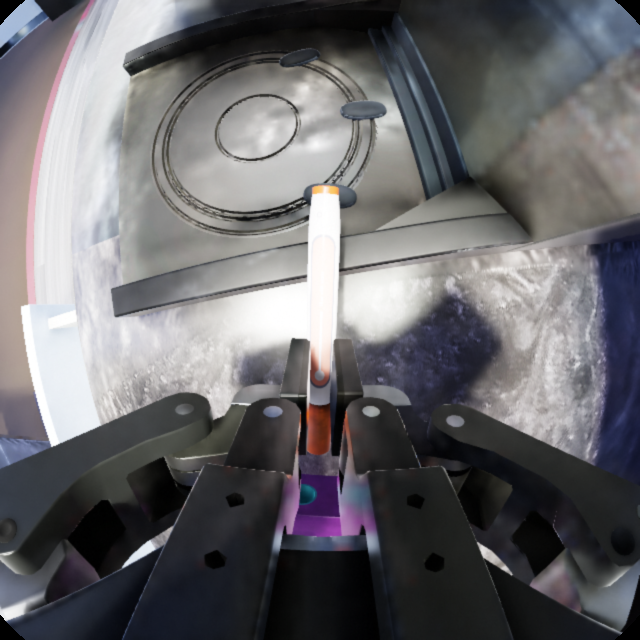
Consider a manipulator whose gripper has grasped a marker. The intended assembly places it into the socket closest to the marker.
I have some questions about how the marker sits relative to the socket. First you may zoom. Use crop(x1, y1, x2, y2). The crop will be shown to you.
crop(210, 360, 380, 530)
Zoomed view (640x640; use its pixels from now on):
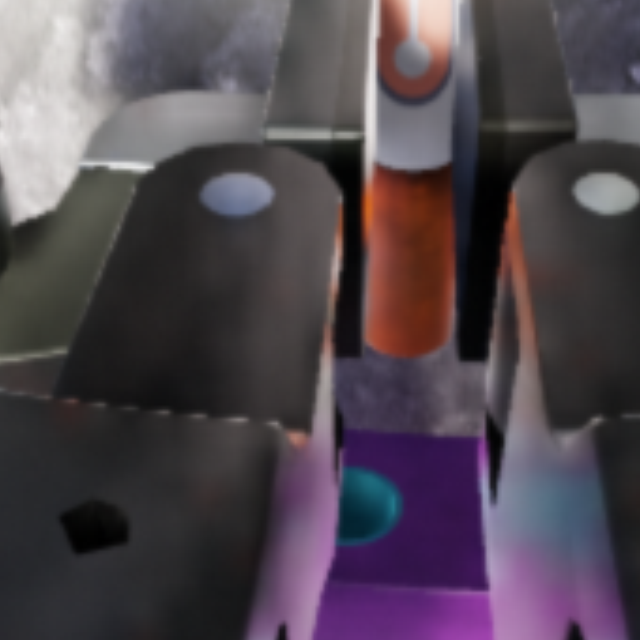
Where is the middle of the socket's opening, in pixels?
(346, 504)
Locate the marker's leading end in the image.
(405, 328)
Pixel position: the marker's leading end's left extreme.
(358, 328)
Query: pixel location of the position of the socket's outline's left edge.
(296, 504)
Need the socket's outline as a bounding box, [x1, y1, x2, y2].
[296, 471, 395, 540]
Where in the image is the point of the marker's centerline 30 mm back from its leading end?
(413, 89)
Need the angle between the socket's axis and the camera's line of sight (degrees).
42 degrees
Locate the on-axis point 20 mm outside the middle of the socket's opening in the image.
(341, 383)
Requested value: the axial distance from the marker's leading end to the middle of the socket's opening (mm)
24.8 mm
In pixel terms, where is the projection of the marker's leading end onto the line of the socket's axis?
(340, 350)
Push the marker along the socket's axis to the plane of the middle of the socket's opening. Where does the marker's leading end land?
(404, 482)
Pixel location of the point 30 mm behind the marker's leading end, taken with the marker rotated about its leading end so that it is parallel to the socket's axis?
(408, 85)
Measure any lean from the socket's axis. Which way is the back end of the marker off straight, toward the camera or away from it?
Toward the camera, by 2°.
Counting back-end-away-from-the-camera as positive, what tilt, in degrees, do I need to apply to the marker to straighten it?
2 degrees
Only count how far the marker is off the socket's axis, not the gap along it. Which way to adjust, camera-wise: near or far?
Near.
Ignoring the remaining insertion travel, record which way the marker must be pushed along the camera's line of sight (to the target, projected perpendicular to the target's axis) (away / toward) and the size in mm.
Toward, 3.7 mm
